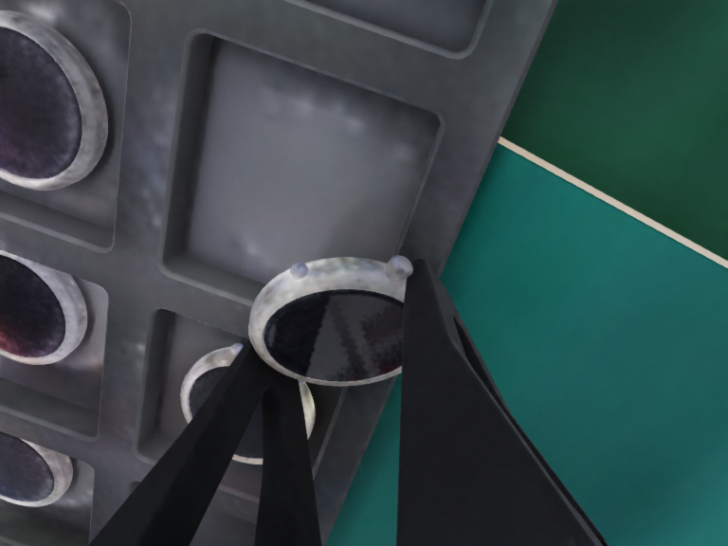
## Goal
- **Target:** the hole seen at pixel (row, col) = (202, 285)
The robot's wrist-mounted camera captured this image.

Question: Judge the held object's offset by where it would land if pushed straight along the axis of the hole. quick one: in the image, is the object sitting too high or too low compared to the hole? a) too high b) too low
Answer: b

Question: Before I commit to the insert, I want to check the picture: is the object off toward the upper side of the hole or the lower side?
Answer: It's off toward the lower side in the picture.

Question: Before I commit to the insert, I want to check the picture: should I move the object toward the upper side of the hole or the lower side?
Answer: Move it toward the upper side in the picture.

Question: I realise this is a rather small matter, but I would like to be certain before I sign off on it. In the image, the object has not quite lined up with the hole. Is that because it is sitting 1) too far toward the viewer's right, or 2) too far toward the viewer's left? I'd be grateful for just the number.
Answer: 1

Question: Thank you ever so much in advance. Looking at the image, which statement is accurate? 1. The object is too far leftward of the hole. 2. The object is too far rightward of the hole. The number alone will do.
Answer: 2

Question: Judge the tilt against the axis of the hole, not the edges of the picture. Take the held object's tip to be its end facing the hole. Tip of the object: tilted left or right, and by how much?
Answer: Left by 11°

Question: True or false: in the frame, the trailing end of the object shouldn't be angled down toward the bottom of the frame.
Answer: True

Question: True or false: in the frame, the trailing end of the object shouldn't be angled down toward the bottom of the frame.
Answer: True

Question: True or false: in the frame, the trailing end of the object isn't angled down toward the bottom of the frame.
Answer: False
